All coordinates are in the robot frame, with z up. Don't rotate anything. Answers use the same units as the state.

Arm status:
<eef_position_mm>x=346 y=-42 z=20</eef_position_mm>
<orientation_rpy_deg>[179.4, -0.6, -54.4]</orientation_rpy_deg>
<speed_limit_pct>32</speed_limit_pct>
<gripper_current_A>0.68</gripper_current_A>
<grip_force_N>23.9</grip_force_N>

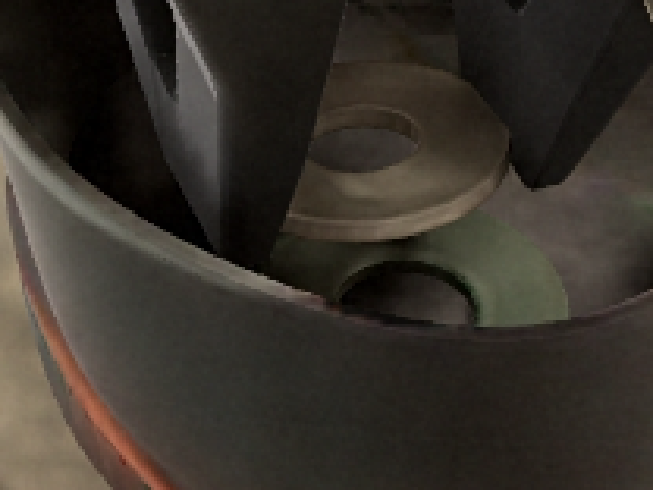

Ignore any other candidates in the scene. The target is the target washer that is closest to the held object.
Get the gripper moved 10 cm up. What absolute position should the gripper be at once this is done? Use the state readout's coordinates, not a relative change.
x=346 y=-42 z=120
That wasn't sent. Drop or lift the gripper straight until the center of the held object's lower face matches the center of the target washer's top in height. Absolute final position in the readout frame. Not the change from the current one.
x=346 y=-42 z=5
